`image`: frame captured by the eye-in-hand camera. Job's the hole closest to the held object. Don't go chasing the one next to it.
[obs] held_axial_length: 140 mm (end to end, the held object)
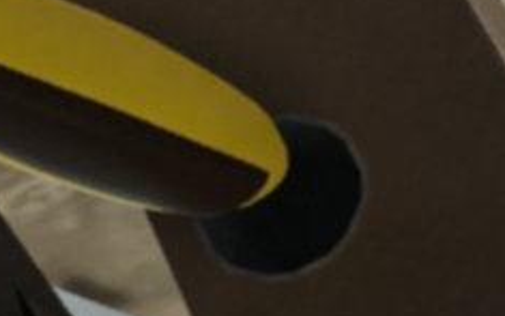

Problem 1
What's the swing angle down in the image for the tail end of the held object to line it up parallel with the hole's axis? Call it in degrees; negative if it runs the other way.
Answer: -1
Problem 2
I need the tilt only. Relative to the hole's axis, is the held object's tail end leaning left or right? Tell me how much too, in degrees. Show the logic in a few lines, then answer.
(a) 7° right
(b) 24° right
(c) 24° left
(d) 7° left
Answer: Leading end at (258, 176)
20 mm back along its center line: (117, 116)
If it were straight, that would be at (152, 102)
The difference has a component of 36.3 px left
At about 14.18 px/mm, that's 36.3 / 14.18 = 2.6 mm
Its tail end leans asin(2.6 / 20) = 7° that way, so its leading end points right
Answer: d
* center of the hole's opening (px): (279, 196)
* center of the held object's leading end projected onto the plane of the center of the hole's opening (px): (282, 193)
